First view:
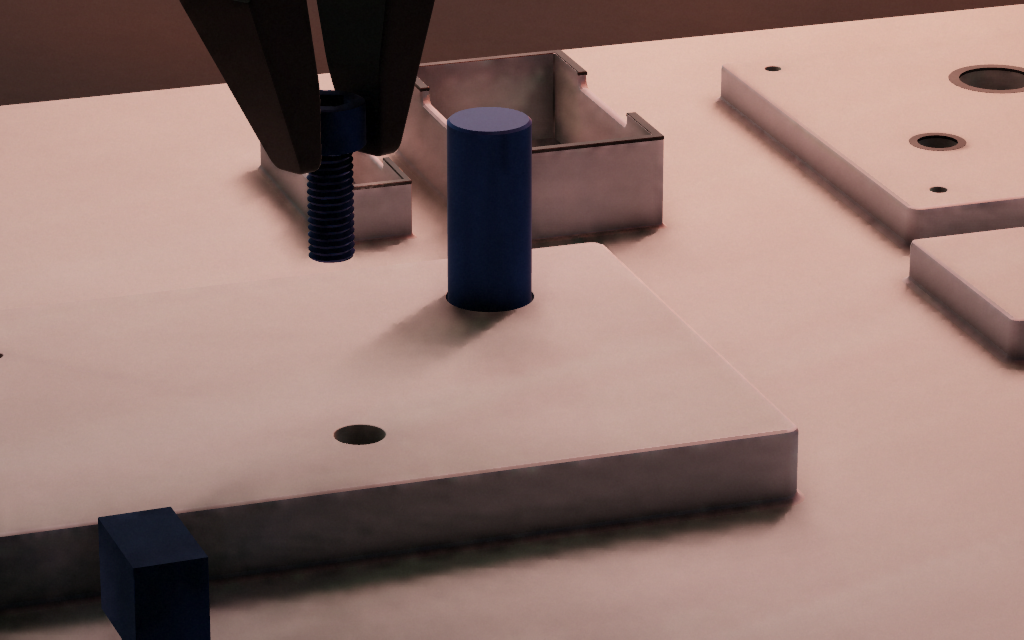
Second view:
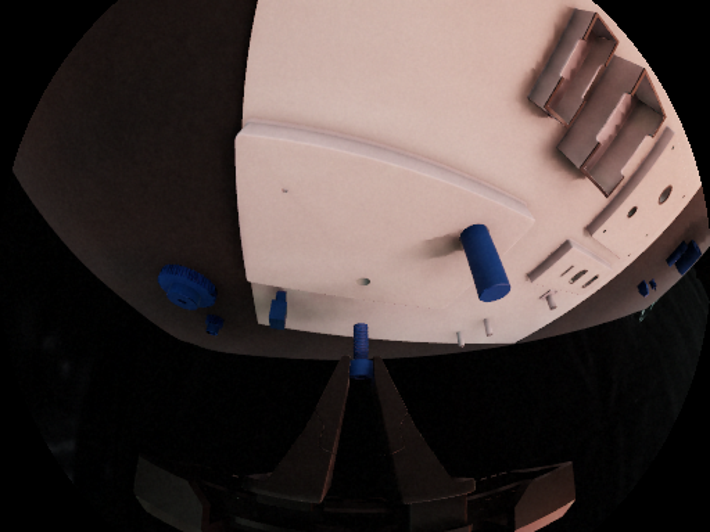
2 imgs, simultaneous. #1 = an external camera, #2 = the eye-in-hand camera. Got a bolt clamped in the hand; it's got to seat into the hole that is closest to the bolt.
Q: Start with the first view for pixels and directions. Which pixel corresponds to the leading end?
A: [331, 255]
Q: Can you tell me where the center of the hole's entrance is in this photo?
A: [359, 434]
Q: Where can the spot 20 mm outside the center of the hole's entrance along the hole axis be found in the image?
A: [358, 328]
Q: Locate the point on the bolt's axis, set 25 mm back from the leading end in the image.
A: [328, 119]
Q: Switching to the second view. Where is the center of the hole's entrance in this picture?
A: [363, 282]
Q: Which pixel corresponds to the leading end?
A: [360, 325]
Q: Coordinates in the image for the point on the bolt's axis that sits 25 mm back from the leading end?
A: [360, 370]
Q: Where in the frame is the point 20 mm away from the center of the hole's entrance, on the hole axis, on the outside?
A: [363, 310]
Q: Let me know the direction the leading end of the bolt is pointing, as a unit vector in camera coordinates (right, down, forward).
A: [0.01, -0.80, 0.60]
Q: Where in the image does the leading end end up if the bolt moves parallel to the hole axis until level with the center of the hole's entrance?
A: [360, 277]
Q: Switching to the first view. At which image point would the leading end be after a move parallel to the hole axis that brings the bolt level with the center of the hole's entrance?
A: [334, 426]
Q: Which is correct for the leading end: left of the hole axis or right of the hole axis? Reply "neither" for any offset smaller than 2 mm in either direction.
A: Left
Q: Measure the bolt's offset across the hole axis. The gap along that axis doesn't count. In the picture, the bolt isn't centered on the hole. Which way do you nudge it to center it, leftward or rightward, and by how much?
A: Rightward, 4.4 mm
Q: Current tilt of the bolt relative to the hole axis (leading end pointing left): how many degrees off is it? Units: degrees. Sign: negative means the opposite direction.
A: -0.2
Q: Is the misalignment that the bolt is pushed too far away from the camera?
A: Yes
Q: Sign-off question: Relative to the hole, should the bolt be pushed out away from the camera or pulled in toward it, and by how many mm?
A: In toward the camera, 3.7 mm
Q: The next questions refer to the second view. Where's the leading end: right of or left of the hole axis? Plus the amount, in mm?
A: Left, 1.6 mm
